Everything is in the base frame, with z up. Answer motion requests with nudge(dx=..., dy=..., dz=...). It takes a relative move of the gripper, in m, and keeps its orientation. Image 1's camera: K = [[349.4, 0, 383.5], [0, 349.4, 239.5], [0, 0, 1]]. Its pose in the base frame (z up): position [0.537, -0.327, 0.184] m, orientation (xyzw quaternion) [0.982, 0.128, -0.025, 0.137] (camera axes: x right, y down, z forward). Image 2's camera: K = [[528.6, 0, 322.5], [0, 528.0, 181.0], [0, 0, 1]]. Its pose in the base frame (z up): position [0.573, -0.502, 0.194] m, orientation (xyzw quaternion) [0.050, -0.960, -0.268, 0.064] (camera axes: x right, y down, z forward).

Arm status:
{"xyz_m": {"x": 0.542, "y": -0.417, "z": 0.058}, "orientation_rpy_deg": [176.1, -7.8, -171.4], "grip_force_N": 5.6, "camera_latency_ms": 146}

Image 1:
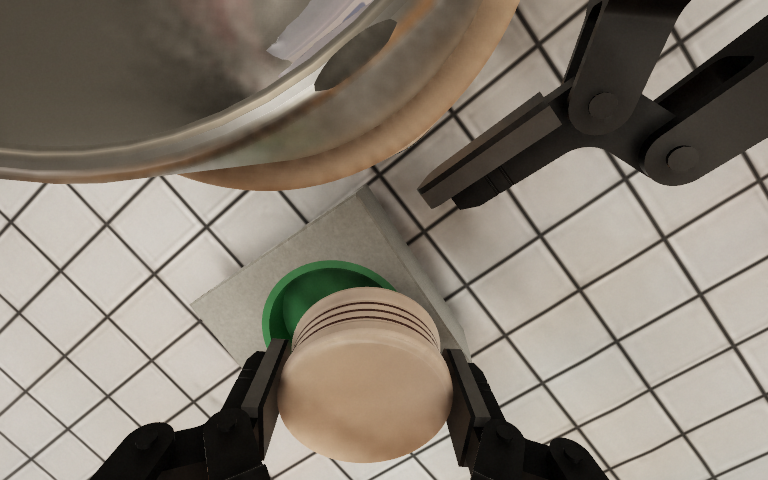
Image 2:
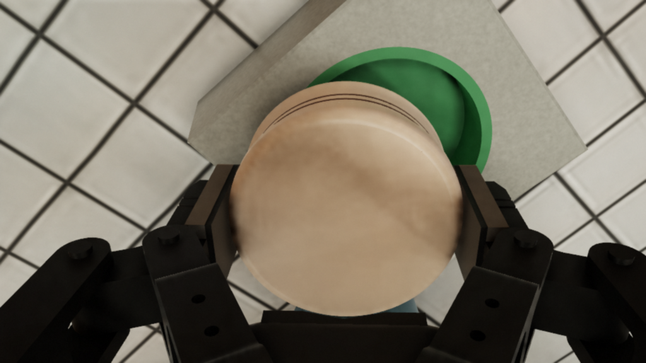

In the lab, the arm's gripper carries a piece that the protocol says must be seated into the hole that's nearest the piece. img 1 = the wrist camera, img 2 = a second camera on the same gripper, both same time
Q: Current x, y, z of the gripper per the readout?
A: {"x": 0.542, "y": -0.417, "z": 0.058}

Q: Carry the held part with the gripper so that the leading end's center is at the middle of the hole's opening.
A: nudge(dx=-0.016, dy=-0.004, dz=-0.013)
